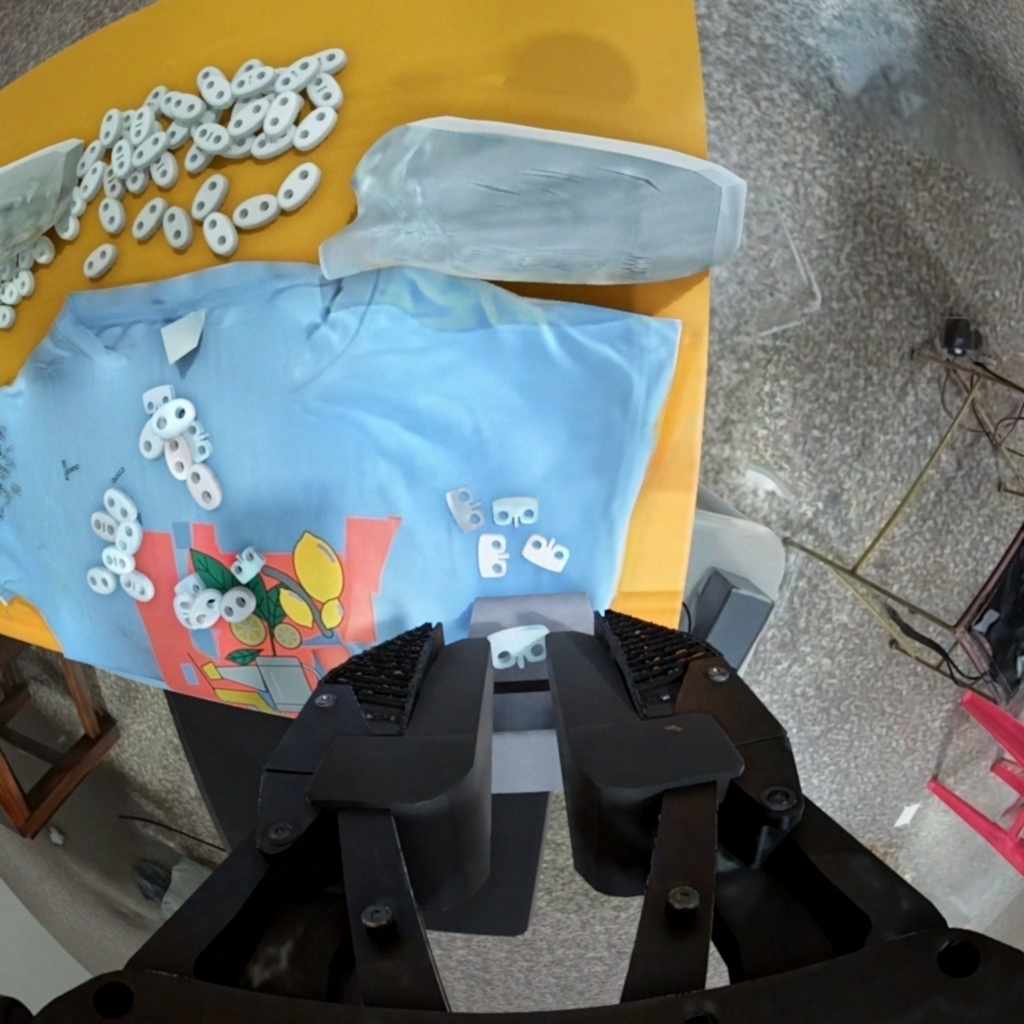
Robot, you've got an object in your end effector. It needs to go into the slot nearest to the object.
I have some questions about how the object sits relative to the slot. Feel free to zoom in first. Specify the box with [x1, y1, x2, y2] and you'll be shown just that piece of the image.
[440, 610, 610, 780]
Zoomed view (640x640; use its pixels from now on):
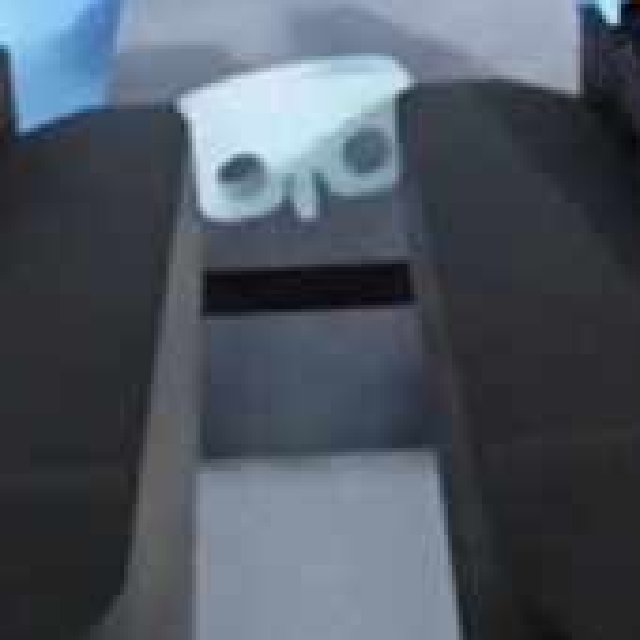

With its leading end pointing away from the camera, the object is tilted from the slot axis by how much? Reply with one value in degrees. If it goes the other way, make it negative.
-3

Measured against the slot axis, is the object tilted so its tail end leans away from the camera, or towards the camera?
Away

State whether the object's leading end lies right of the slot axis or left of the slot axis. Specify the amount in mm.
Right, 2 mm

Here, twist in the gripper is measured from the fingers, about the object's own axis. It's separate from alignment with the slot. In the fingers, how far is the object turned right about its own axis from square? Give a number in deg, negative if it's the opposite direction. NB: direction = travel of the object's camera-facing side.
+15

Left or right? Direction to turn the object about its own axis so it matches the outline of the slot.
Left

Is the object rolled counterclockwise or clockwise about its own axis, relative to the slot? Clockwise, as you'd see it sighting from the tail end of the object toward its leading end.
Counterclockwise
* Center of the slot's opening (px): [284, 289]
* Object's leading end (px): [302, 209]
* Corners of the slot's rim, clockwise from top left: [158, 272], [413, 259], [416, 305], [152, 318]
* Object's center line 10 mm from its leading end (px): [294, 100]
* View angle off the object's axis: 60 degrees
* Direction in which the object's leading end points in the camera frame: [0.07, 0.97, 0.22]
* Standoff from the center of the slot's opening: 8 mm
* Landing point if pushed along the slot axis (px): [309, 289]
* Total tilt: 3 degrees
